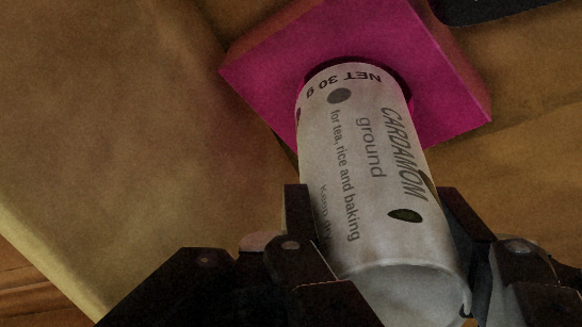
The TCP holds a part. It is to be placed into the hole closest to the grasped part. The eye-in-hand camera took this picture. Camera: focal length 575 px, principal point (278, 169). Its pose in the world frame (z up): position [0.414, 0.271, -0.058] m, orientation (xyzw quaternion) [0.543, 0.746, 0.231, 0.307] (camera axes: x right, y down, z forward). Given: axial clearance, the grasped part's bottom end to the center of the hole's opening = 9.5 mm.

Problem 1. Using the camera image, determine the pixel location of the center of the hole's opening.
(353, 106)

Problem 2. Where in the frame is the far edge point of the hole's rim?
(345, 148)

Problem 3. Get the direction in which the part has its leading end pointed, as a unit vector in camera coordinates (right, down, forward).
[-0.02, -0.65, 0.76]

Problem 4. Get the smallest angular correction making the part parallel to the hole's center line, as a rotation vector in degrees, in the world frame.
[12, 6, 0]

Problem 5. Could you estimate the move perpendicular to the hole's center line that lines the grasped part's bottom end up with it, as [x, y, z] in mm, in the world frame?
[5.5, 2.5, 0.0]

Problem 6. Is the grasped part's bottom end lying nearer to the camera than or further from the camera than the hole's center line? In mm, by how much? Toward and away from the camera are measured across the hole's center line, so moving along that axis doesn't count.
6 mm nearer

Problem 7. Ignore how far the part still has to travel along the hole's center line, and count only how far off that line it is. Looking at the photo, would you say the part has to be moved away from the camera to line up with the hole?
Yes

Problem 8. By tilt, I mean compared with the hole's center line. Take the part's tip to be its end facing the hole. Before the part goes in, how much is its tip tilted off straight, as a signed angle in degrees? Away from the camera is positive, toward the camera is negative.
+4.5°

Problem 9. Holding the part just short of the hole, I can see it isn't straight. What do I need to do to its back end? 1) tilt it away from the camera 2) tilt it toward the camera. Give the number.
1

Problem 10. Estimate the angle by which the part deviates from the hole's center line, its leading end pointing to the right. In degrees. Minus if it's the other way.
-13.0

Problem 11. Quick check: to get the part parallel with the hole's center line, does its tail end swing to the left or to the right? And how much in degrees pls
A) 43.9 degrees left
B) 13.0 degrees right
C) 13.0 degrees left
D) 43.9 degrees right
C

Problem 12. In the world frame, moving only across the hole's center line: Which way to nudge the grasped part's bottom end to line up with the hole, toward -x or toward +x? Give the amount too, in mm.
5 mm +x

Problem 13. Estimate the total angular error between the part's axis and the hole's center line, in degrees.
13.8
